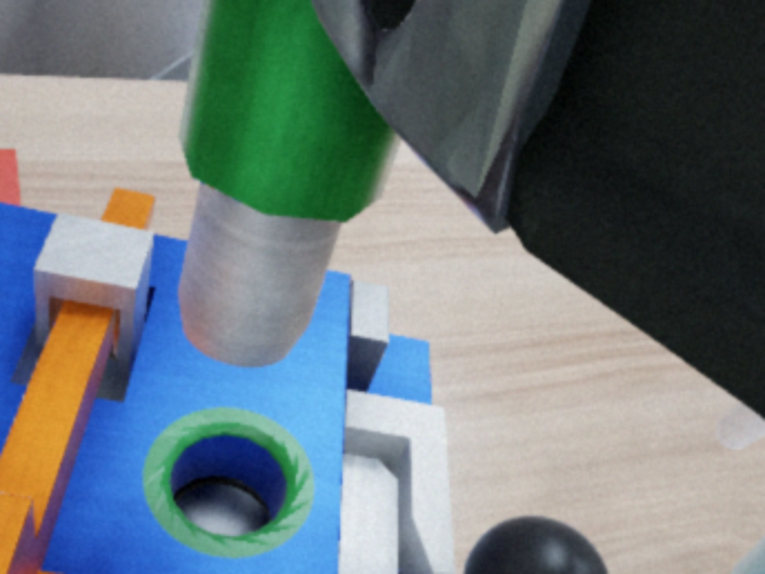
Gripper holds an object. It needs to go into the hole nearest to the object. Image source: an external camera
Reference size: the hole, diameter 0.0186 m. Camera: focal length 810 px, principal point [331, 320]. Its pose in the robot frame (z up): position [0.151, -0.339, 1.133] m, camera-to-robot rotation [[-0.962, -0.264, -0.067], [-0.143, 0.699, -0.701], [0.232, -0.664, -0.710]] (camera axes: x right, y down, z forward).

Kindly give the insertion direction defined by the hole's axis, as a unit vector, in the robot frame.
[0.00, 0.00, -1.00]
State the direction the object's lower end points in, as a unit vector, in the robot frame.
[0.01, 0.21, -0.98]
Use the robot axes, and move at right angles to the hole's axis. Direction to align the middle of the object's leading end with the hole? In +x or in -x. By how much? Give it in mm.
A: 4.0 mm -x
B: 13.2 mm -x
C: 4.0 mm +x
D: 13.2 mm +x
A
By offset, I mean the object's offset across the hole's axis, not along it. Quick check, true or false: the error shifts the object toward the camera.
False
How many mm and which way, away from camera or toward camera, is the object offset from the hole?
0.9 mm away from the camera.
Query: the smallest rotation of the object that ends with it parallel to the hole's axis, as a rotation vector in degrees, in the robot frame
[-12, 1, 0]
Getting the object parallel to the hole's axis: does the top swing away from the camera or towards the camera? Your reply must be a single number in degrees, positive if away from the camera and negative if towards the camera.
-12
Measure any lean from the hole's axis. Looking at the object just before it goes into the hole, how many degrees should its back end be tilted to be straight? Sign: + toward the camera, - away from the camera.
+12°
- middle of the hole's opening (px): [230, 477]
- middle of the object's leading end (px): [237, 333]
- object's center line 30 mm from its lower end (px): [294, 116]
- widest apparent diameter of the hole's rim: 126 px
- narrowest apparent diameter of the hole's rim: 109 px
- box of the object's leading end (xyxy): [179, 298, 294, 371]
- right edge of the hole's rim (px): [292, 491]
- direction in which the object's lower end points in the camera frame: [-0.27, 0.79, 0.55]
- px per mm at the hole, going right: 6.4
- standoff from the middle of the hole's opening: 32.2 mm
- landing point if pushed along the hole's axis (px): [207, 466]
